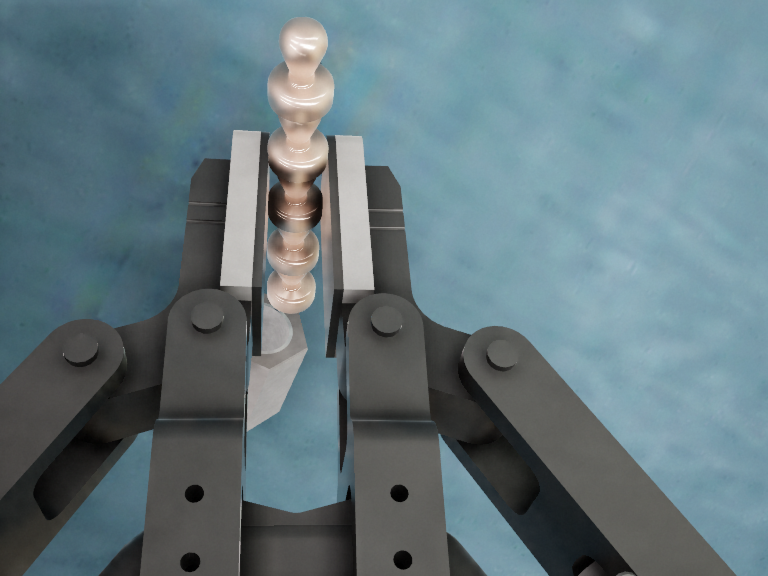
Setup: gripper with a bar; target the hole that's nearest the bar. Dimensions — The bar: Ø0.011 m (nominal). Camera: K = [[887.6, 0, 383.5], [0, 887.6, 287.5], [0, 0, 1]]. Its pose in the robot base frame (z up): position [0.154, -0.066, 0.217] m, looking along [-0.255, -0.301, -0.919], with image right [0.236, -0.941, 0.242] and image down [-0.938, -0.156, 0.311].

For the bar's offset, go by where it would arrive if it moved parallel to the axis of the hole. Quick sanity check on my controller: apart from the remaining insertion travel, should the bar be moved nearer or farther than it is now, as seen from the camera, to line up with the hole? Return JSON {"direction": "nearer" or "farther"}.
{"direction": "nearer"}

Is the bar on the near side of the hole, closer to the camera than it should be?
No

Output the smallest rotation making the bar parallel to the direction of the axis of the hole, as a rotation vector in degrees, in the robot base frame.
[7, 10, -11]

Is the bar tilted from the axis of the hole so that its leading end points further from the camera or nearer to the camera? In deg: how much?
further, 13°

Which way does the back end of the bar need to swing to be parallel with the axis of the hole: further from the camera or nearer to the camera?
further

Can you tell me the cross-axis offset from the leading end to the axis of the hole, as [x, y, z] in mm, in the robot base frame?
[-1.6, 4.7, 2.6]

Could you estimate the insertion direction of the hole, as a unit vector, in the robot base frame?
[-0.85, 0.00, -0.53]

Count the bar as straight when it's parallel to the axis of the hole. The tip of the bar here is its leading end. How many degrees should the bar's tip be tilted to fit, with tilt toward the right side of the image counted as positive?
-10°

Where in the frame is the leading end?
(290, 294)

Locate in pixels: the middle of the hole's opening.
(260, 327)

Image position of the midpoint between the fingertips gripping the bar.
(295, 192)

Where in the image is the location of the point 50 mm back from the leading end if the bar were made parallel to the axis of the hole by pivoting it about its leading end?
(357, 129)

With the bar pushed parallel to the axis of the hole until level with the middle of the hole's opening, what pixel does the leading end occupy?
(280, 319)
